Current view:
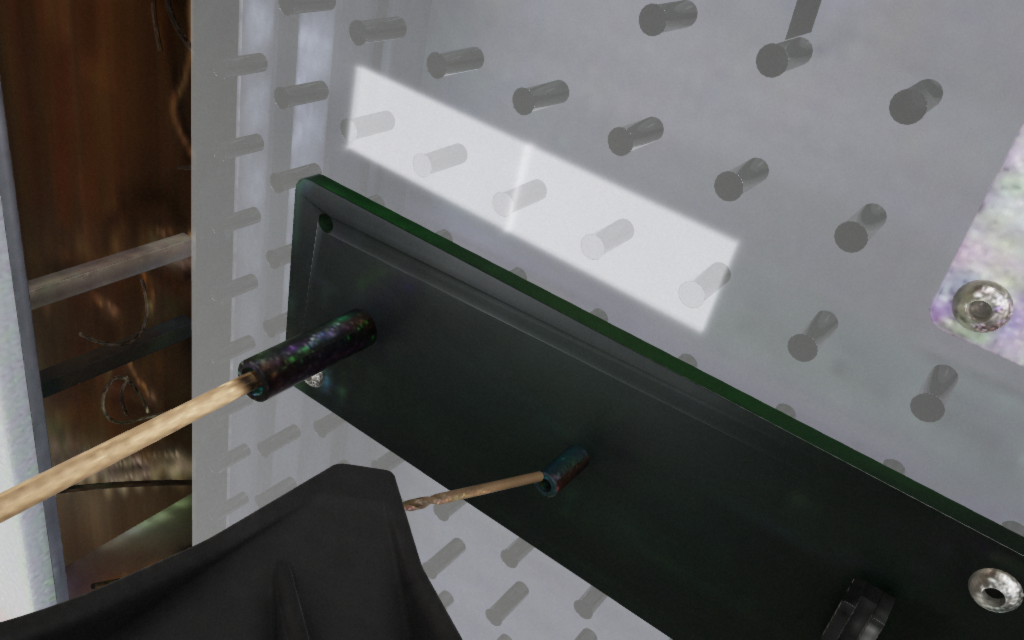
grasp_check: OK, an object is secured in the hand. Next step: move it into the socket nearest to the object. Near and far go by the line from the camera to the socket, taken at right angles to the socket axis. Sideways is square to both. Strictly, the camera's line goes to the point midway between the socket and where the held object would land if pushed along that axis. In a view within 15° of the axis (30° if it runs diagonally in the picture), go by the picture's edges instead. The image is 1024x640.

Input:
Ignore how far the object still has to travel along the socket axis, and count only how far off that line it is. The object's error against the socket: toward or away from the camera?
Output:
Toward

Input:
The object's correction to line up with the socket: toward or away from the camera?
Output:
Away

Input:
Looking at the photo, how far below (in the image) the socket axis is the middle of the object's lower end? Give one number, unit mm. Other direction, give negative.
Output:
-2.3
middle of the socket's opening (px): [545, 485]
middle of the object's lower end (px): [540, 476]
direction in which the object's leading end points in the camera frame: [0.72, -0.04, 0.69]
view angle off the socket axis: 46.1°
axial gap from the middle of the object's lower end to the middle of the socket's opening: 1.8 mm
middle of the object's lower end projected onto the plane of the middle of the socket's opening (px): [544, 472]
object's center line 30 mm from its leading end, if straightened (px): [458, 546]
